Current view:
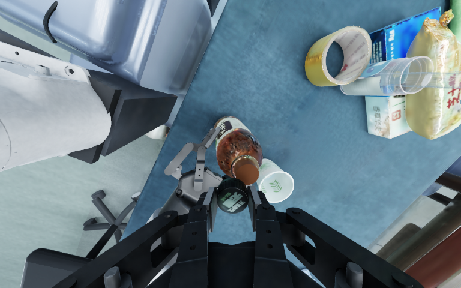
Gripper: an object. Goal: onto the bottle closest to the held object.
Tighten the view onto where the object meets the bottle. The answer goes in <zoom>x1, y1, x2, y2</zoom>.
<zoom>190, 150, 290, 250</zoom>
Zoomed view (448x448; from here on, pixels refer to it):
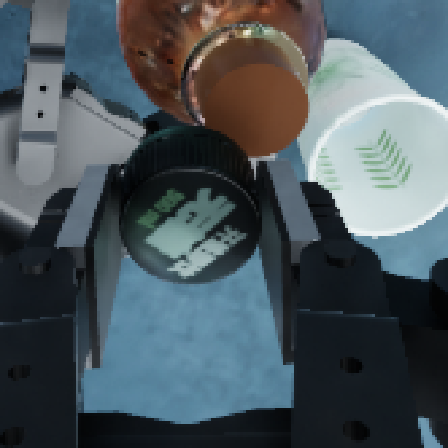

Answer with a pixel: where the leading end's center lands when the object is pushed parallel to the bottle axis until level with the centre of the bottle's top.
(186, 168)

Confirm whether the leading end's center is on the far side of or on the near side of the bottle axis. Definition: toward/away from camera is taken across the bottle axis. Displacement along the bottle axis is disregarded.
far side

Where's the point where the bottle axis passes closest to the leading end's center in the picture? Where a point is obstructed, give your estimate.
(261, 125)

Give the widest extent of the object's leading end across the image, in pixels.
133 px

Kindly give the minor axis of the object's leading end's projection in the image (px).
114 px

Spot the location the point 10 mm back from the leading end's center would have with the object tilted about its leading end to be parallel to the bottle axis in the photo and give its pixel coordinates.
(193, 211)

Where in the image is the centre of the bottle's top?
(256, 112)

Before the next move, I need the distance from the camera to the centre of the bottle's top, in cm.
16.3 cm

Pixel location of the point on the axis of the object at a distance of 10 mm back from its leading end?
(188, 210)

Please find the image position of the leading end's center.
(188, 183)
